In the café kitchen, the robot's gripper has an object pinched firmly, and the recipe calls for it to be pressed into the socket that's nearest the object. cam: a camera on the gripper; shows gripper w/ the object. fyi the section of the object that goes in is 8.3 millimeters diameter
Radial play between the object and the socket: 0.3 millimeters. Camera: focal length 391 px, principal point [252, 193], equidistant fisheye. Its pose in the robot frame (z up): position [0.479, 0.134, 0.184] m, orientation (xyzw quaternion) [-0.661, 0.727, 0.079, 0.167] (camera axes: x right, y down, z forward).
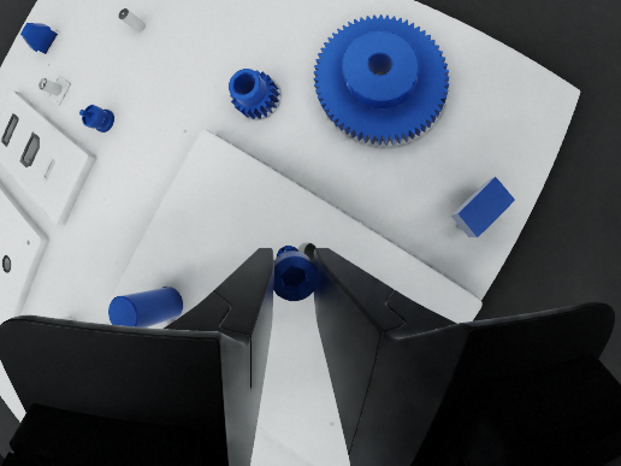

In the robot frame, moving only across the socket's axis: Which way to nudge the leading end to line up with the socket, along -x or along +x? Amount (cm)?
0.00 cm
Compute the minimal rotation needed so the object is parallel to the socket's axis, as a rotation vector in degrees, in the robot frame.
[-18, 11, 0]
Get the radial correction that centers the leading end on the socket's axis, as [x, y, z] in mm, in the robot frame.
[0.0, 0.5, 0.0]
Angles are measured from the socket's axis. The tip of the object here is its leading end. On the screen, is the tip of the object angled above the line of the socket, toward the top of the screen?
Yes
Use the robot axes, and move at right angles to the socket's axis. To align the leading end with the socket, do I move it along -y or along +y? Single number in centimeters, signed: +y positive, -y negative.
0.05
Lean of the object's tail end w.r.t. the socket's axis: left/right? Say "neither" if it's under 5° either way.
Right
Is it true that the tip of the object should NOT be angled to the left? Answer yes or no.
yes
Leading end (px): [288, 256]
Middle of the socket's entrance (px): [307, 253]
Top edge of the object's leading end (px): [288, 244]
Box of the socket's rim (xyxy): [296, 242, 317, 263]
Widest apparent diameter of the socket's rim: 21 px
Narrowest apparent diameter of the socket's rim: 21 px
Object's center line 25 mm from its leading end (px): [293, 275]
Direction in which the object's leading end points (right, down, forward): [0.03, -0.06, 1.00]
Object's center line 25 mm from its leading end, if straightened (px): [265, 260]
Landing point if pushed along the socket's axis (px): [308, 253]
